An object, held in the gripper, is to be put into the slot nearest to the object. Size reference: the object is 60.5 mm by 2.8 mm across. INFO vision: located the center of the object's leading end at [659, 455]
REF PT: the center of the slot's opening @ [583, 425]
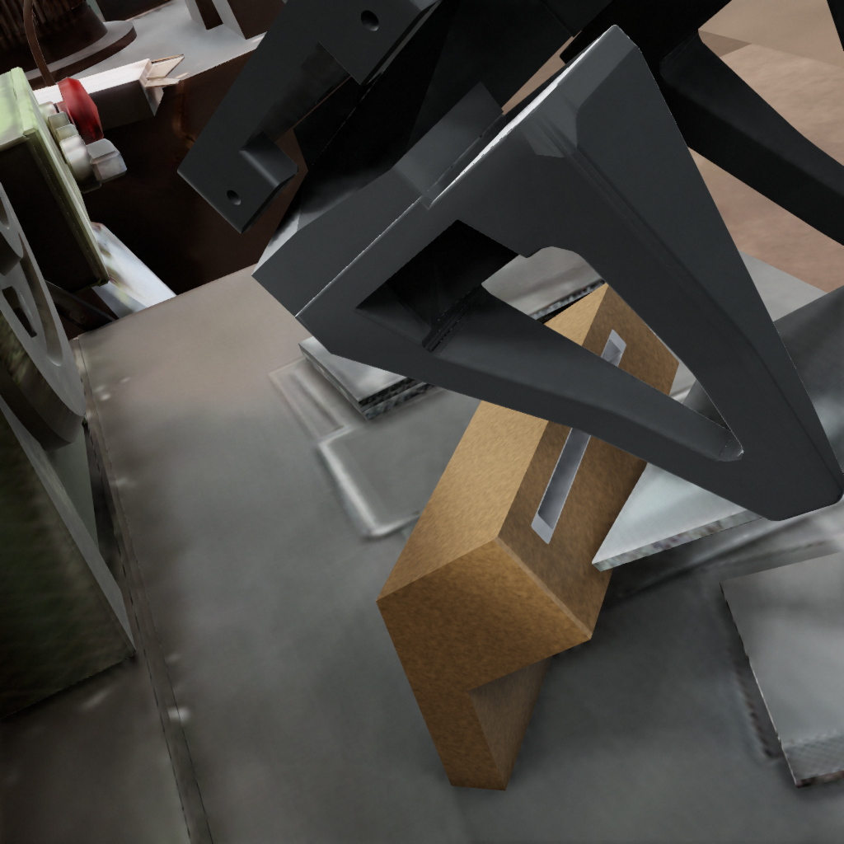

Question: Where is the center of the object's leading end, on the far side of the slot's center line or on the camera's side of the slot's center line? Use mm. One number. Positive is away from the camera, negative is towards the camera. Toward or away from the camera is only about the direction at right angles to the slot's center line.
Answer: 4

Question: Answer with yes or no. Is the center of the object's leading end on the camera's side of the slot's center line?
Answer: no

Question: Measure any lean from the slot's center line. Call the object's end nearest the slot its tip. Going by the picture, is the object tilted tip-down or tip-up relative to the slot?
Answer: tip-up

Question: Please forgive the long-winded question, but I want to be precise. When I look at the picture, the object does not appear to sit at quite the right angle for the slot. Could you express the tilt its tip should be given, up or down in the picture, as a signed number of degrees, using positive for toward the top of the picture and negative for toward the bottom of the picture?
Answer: -2°

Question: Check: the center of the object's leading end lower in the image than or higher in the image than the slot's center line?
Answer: lower

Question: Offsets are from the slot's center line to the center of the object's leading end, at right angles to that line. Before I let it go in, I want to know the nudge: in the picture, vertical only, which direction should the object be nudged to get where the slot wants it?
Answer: Up

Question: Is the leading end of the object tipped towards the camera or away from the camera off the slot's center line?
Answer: away

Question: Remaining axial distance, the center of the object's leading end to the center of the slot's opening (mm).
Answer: 10 mm

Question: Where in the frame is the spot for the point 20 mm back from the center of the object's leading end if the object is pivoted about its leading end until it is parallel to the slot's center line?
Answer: [742, 412]

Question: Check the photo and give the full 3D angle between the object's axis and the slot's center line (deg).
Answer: 17
